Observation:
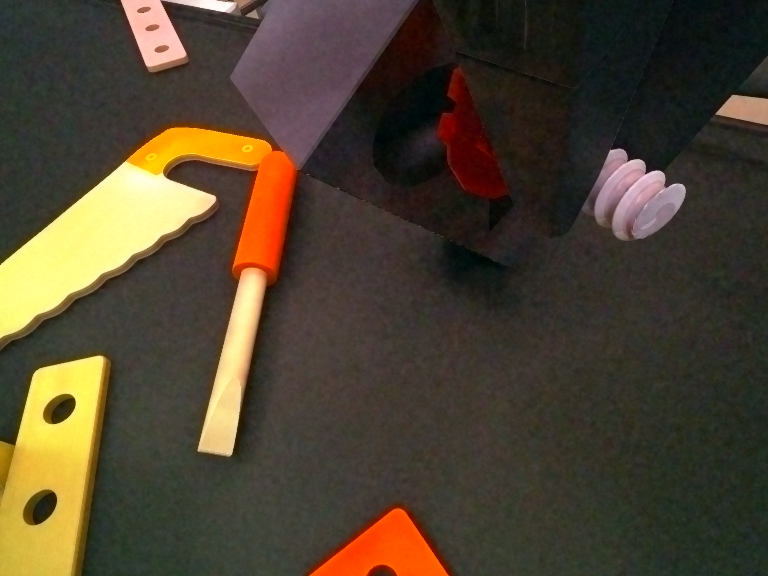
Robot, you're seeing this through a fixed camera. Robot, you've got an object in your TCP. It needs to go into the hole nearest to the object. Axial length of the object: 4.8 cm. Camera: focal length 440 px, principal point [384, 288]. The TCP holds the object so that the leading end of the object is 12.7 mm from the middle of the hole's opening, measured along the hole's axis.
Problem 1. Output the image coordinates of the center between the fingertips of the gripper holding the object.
[570, 220]
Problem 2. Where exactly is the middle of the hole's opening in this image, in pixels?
[430, 131]
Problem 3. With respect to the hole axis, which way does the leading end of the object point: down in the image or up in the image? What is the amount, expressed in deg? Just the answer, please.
2 degrees down
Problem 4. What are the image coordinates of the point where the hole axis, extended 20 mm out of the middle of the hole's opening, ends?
[476, 174]
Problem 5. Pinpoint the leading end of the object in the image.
[487, 106]
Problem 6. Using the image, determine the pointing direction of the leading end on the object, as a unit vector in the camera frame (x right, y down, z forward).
[-0.39, -0.64, 0.67]
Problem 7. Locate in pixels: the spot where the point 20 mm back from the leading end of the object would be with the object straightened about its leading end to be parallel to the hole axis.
[547, 153]
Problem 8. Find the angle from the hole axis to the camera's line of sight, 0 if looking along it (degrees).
49
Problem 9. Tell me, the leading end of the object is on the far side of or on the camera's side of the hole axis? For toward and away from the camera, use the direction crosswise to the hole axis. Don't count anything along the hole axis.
camera's side
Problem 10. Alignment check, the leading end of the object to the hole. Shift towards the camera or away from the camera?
away
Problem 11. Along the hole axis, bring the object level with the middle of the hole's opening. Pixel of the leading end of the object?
[455, 80]
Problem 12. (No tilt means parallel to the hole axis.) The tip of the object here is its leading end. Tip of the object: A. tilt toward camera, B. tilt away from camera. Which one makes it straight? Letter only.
A
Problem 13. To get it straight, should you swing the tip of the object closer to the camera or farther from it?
closer
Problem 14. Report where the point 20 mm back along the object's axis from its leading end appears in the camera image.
[542, 142]
